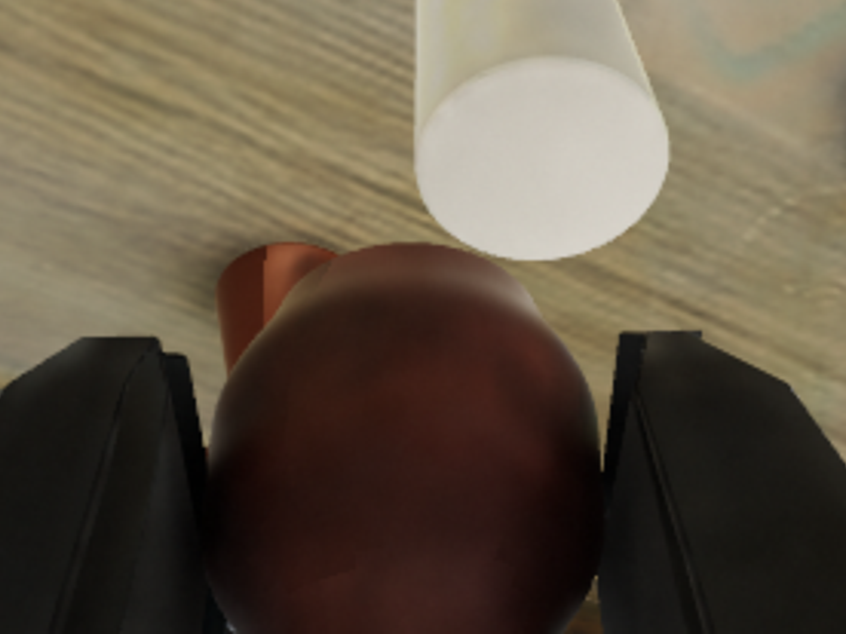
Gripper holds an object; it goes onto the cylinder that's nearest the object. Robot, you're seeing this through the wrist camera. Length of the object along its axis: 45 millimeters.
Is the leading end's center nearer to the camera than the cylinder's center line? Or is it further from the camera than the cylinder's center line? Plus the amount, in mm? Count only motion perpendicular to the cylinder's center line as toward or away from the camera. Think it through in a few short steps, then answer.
Leading end at [408, 341], cylinder at [543, 170]
Gap along the axis ≈ 22.3 mm
Pushed straight on, it lands at [410, 188]
Its miss has a component of 7.5 px further from the camera
Scale that way ≈ 6.8 px/mm
Offset = 7.5 / 6.8 = 1.1 mm
Final answer: 1.1 mm further
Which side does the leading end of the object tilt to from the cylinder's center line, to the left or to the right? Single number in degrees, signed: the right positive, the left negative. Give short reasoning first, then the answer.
Leading end at [408, 341]
20 mm back along its center line: [405, 551]
If it were straight, that would be at [405, 549]
The difference has a component of 0.2 px to the left
At about 13.2 px/mm, that's 0.2 / 13.2 = 0.0 mm
Its rear end leans asin(0.0 / 20) = 0° that way
Final answer: 0
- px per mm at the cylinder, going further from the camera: 6.8
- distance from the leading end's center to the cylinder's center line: 15.4 mm
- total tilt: 1°
